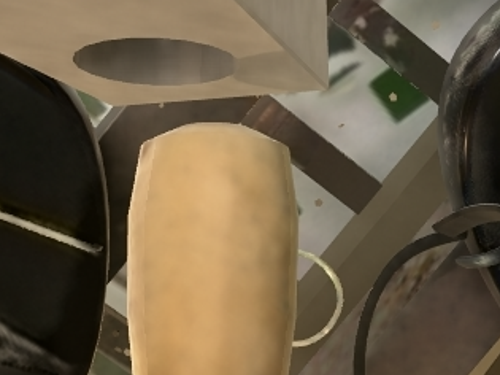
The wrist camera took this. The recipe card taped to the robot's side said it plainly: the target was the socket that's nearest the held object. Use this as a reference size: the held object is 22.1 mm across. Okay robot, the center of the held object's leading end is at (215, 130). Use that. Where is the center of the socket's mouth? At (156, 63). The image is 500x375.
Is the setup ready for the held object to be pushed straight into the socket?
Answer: Not yet. Move the held object 9 mm left and 3 mm to the far side. Then slide it straight in.
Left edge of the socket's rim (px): (72, 61)
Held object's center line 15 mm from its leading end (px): (213, 244)
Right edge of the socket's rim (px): (240, 66)
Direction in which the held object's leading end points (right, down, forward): [0.03, -0.93, 0.36]
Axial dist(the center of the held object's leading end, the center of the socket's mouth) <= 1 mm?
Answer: No
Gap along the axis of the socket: 10 mm
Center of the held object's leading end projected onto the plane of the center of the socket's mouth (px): (216, 59)
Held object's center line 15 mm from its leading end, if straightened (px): (213, 244)
